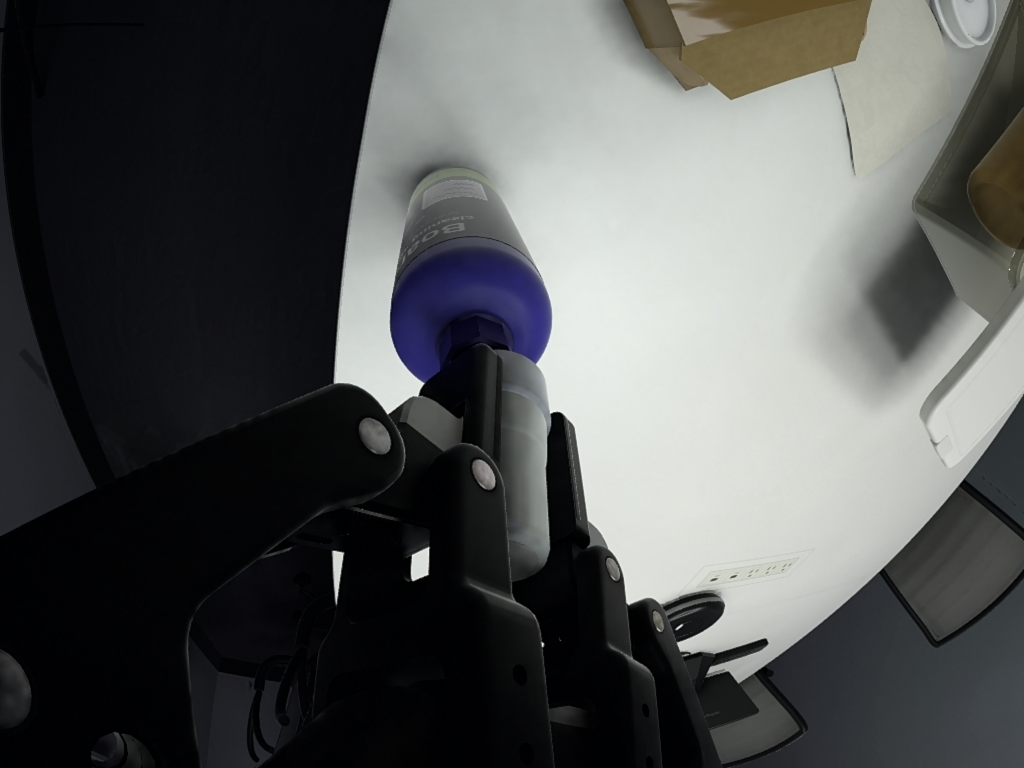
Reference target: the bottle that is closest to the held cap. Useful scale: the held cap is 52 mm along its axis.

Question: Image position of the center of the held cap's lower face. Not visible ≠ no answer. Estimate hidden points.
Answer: (498, 389)
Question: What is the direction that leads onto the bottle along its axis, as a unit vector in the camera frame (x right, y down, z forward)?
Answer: [-0.14, -0.60, 0.79]
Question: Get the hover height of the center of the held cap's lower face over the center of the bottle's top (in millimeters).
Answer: 3.8 mm
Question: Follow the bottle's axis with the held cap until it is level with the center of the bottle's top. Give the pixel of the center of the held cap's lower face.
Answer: (496, 380)
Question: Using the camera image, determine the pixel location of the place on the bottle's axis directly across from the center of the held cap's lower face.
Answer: (480, 377)
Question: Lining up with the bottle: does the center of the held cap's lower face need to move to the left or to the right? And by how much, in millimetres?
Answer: left, 3.9 mm
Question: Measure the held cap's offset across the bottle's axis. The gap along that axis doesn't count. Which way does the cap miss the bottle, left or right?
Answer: right
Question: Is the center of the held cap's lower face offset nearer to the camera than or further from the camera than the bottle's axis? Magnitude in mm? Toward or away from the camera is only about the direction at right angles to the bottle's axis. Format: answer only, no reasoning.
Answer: further, 4.8 mm
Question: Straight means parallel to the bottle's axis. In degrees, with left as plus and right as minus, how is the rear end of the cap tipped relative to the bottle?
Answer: +7°
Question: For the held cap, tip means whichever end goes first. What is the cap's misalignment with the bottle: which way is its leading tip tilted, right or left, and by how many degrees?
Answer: Right, 7 degrees
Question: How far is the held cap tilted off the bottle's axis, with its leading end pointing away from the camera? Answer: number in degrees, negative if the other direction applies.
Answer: +1
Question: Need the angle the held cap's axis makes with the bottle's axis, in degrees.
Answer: 7 deg
